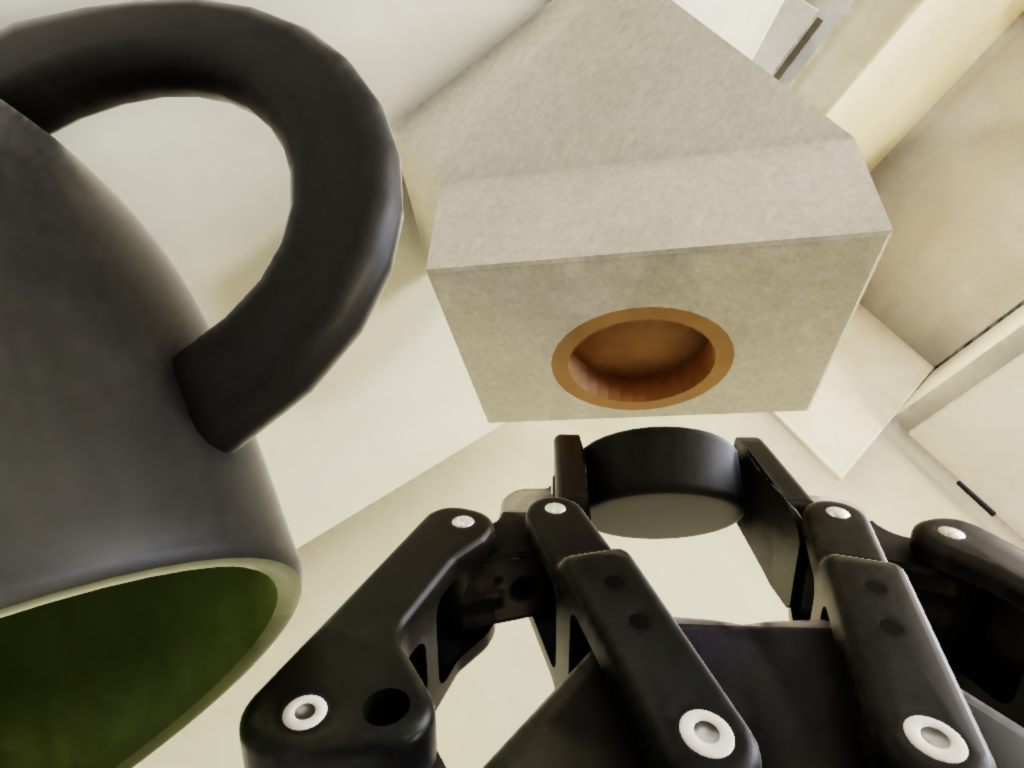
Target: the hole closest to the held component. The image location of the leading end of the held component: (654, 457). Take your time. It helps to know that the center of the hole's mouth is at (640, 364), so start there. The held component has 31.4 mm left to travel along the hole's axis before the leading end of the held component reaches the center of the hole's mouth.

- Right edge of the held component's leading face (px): (736, 453)
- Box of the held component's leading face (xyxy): [576, 424, 737, 484]
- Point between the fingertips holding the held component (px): (652, 472)
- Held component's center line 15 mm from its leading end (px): (659, 510)
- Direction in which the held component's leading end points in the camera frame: [0.04, -0.87, 0.49]
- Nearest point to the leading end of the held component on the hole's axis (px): (647, 458)
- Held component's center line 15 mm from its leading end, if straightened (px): (658, 509)
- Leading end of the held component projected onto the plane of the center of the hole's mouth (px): (646, 363)
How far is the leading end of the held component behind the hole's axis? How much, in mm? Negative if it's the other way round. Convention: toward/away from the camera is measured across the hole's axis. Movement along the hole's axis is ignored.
0
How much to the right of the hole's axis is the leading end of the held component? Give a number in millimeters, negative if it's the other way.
2
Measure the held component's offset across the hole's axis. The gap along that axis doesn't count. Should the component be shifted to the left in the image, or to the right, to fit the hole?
It should be shifted to the left.
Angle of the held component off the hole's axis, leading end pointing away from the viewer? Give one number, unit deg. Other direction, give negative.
-4
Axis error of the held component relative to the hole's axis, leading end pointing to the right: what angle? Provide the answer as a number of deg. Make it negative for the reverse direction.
0
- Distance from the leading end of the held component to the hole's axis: 2 mm
